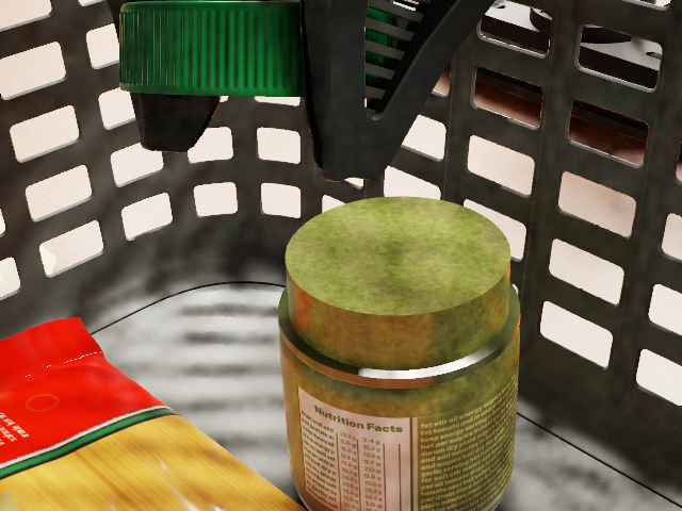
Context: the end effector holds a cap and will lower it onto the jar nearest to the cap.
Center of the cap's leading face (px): (259, 90)
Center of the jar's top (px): (397, 250)
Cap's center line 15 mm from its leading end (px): (259, 28)
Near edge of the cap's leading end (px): (254, 96)
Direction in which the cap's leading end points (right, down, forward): [-0.01, 0.98, 0.18]
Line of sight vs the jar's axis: 58°
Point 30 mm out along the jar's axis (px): (395, 149)
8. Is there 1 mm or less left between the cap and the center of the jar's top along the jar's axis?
No
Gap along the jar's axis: 47.2 mm
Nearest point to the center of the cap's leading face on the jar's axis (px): (394, 86)
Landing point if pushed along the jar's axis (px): (273, 254)
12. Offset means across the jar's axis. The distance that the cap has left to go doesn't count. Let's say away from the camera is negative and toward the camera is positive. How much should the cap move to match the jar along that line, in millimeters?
+1.0 mm
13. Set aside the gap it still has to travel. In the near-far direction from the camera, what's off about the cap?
It's too far from the camera.
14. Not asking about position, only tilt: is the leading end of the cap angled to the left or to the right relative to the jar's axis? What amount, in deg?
3° left
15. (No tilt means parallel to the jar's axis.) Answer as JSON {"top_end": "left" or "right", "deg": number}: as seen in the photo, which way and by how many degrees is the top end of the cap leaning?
{"top_end": "right", "deg": 3}
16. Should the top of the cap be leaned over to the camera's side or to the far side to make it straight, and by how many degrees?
To the camera's side, 22 degrees.
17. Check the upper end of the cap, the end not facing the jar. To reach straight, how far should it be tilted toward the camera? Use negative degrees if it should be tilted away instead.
22°
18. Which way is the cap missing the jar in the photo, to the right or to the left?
It's missing it to the left.
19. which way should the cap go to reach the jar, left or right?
right
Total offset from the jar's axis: 33.0 mm
